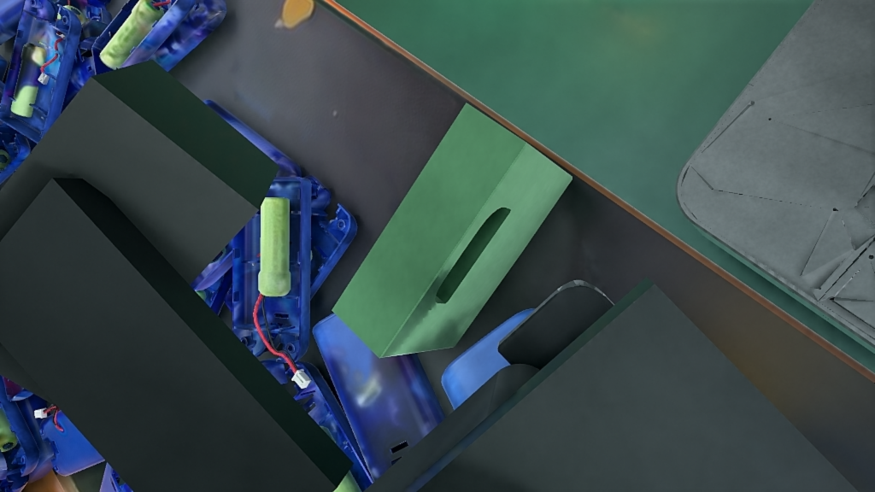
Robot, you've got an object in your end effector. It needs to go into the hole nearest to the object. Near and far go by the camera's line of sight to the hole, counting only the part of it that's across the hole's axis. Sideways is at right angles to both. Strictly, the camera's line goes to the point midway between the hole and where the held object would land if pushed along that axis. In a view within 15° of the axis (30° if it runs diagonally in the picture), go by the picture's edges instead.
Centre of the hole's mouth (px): (470, 256)
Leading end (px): (488, 343)
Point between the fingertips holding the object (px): (538, 421)
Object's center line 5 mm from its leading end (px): (495, 354)
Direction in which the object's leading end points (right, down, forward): [-0.36, -0.58, 0.73]
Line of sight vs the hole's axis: 68 degrees
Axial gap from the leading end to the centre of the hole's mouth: 28 mm
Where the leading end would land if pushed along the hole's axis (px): (432, 293)
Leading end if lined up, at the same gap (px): (527, 303)

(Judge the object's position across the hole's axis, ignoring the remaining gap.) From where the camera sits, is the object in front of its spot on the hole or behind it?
in front

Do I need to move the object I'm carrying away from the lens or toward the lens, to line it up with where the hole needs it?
I need to move it away from the lens.

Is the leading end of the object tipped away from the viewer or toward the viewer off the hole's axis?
Away

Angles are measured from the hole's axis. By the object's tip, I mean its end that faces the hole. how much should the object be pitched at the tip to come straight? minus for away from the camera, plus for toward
+23°

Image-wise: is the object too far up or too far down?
Too far down

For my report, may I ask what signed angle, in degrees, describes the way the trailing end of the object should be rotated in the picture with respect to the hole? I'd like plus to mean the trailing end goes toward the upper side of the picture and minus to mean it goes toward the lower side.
+13°

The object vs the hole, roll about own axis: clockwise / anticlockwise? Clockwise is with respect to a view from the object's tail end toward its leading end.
Clockwise

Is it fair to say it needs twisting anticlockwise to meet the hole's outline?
Yes
